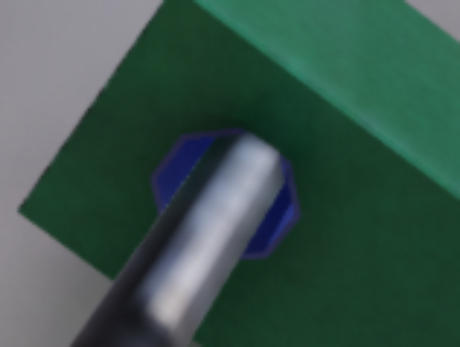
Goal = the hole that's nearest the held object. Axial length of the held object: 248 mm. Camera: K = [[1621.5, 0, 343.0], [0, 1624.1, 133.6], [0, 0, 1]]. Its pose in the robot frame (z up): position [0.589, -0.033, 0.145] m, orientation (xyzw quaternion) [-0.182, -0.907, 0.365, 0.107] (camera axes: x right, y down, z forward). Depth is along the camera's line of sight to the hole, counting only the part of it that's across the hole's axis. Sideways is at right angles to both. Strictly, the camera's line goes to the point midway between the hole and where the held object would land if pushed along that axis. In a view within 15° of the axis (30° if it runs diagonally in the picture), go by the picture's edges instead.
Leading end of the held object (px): x=242, y=169
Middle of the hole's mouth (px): x=225, y=196
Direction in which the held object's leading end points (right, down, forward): [0.24, -0.43, 0.87]
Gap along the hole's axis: 0.12 cm
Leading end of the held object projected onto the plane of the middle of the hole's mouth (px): x=246, y=163
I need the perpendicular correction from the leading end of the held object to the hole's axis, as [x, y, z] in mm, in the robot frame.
[2.0, 0.0, -3.6]
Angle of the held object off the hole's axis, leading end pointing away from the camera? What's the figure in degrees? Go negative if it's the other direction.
-1
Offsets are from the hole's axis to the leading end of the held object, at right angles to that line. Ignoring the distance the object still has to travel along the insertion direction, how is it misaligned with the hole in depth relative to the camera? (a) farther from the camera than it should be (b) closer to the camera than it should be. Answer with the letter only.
b
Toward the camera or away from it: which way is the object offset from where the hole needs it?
Toward
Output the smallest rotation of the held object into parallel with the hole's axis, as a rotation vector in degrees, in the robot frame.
[1, -1, 1]
